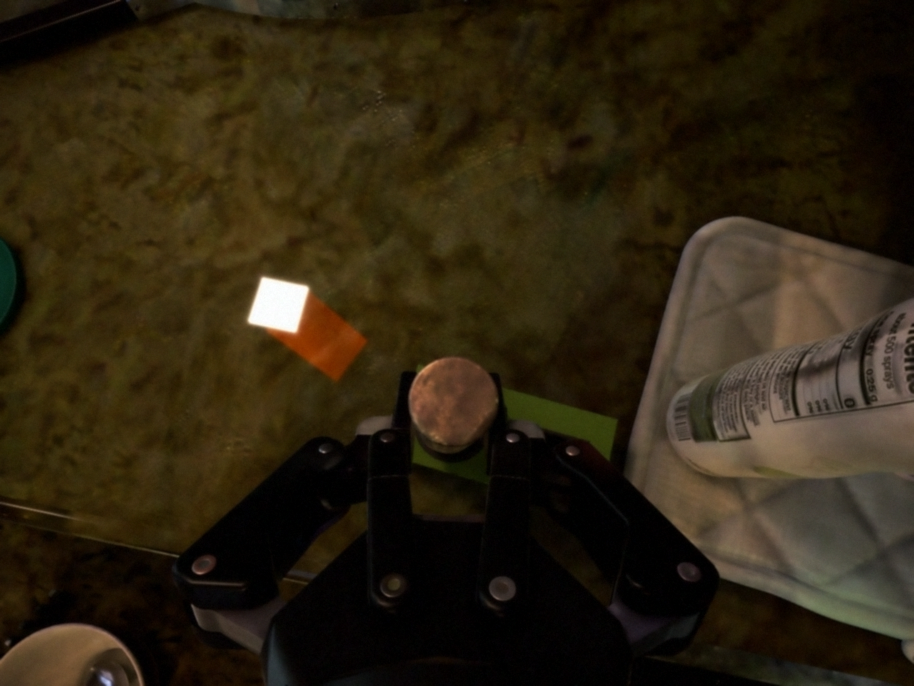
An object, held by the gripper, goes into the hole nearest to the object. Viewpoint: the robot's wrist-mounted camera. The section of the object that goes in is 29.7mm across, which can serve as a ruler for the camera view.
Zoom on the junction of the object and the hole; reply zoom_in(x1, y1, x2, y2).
zoom_in(380, 360, 520, 500)
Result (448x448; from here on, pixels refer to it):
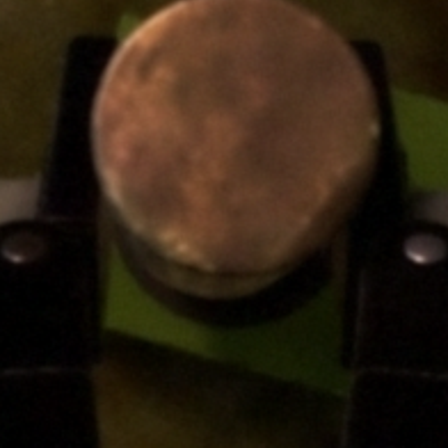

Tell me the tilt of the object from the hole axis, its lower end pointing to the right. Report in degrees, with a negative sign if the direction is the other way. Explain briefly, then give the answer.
Lower end at (219, 195)
50 mm back along its center line: (227, 158)
If it were straight, that would be at (220, 161)
The difference has a component of 6.6 px to the right
At about 8.47 px/mm, that's 6.6 / 8.47 = 0.8 mm
Its tail end leans asin(0.8 / 50) = 1° that way, so its lower end points to the left
Answer: -1

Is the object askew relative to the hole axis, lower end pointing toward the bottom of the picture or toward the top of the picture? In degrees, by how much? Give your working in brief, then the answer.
Lower end at (219, 195)
50 mm back along its center line: (227, 158)
If it were straight, that would be at (220, 161)
The difference has a component of 3.5 px toward the top of the picture
At about 8.49 px/mm, that's 3.5 / 8.49 = 0.4 mm
Its tail end leans asin(0.4 / 50) = 0° that way
Answer: 0 degrees

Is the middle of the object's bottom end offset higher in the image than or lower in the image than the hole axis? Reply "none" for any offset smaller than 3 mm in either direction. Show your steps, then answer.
Lower end at (219, 195), hole at (233, 201)
Gap along the axis ≈ 3.0 mm
Pushed straight in, it lands at (219, 197)
Its miss has a component of 4.0 px toward the top of the picture
Scale that way ≈ 6.82 px/mm
Offset = 4.0 / 6.82 = 0.6 mm
Answer: none

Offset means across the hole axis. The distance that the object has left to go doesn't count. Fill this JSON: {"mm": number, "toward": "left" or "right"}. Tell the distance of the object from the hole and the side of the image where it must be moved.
{"mm": 2.0, "toward": "right"}

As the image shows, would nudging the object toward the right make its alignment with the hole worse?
No

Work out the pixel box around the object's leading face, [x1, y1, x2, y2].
[118, 94, 321, 299]

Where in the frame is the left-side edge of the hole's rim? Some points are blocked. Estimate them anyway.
(127, 201)

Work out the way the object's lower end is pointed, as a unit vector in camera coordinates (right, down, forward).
[-0.03, 0.23, 0.97]
